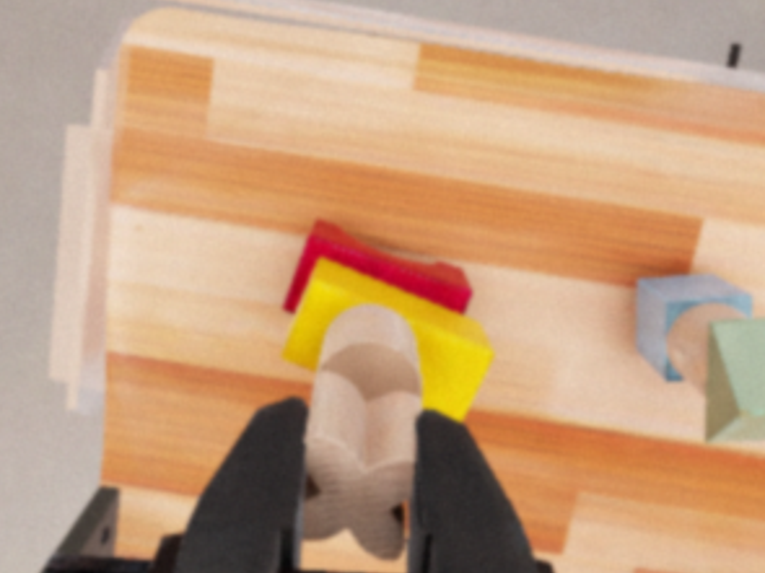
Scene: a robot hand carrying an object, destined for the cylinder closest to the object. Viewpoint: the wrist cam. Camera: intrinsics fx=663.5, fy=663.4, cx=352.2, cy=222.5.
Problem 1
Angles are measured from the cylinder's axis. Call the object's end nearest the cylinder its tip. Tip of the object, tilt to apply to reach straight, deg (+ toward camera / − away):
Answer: -5°
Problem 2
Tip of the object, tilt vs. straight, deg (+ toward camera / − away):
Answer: 5°
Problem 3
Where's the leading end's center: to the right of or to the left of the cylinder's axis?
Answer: Left
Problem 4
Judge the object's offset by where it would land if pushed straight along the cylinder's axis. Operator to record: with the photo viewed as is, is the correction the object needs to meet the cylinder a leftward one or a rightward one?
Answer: Rightward
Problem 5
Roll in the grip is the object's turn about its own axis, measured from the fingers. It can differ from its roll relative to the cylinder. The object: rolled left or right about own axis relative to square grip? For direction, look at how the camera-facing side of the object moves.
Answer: Right
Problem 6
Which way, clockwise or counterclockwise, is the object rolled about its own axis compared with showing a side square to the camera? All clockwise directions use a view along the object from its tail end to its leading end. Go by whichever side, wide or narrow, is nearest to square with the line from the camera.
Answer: Clockwise
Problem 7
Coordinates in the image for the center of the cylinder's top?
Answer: (368, 392)
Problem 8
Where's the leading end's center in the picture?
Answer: (358, 428)
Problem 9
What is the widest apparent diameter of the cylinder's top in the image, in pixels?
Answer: 109
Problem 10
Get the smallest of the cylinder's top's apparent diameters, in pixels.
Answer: 101
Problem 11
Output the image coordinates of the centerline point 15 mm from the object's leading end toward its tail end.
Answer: (356, 470)
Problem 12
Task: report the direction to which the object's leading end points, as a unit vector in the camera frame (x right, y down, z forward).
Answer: [0.03, -0.29, 0.96]
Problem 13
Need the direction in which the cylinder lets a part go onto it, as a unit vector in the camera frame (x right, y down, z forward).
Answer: [0.04, -0.21, 0.98]
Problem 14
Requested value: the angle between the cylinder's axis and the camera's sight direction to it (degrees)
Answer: 26
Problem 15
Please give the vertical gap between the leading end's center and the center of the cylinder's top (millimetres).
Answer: 19.8
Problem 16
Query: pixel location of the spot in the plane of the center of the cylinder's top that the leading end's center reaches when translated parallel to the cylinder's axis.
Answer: (360, 390)
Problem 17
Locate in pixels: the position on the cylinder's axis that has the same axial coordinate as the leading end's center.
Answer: (367, 430)
